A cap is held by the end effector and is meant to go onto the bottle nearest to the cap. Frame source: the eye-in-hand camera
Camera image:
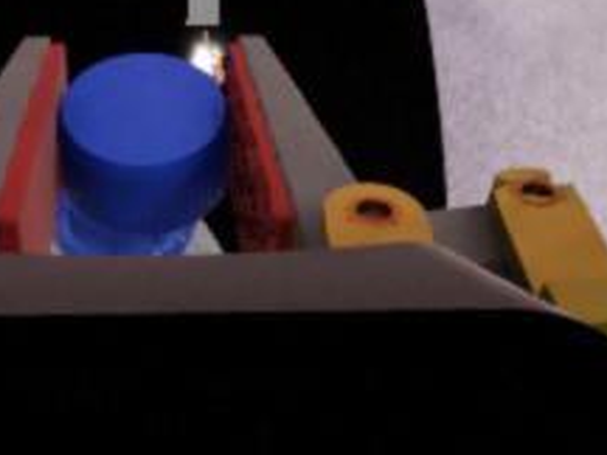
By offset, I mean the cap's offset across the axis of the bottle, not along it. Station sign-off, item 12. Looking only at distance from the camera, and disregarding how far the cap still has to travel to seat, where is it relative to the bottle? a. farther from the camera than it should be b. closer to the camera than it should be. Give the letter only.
b
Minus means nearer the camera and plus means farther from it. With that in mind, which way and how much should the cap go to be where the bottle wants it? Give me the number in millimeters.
+5.2 mm
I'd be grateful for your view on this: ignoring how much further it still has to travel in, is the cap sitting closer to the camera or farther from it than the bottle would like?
closer
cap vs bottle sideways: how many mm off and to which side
5.1 mm, right
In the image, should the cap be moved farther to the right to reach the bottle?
No
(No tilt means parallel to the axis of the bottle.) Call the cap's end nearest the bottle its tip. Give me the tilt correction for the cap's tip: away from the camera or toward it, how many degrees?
Away from the camera, 11.5°
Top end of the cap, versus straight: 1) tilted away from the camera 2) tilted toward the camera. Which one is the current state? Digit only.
1
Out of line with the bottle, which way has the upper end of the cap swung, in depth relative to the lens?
Away from the lens
